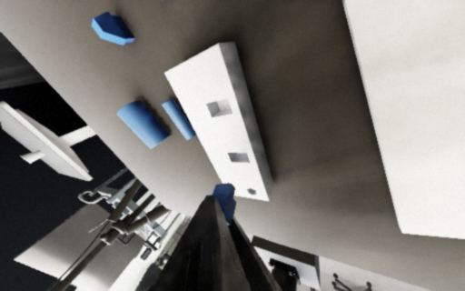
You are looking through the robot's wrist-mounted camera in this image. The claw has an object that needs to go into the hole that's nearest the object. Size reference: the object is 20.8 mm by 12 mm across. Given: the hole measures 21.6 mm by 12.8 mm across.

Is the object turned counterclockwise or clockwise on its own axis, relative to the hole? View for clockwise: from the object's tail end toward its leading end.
Counterclockwise
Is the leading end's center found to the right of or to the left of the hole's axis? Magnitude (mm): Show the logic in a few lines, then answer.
Leading end at [224, 186], hole at [238, 157]
Gap along the axis ≈ 35.5 mm
Pushed straight in, it lands at [240, 158]
Its miss has a component of 2.0 px right
Scale that way ≈ 1.01 px/mm
Offset = 2.0 / 1.01 = 2.0 mm
Final answer: Right, 2.0 mm
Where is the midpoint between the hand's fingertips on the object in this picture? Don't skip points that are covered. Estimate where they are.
[217, 204]
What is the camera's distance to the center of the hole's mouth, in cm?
13.6 cm
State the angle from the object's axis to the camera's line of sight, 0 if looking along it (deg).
60°
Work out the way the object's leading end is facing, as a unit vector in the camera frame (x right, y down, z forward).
[0.22, -0.65, 0.73]
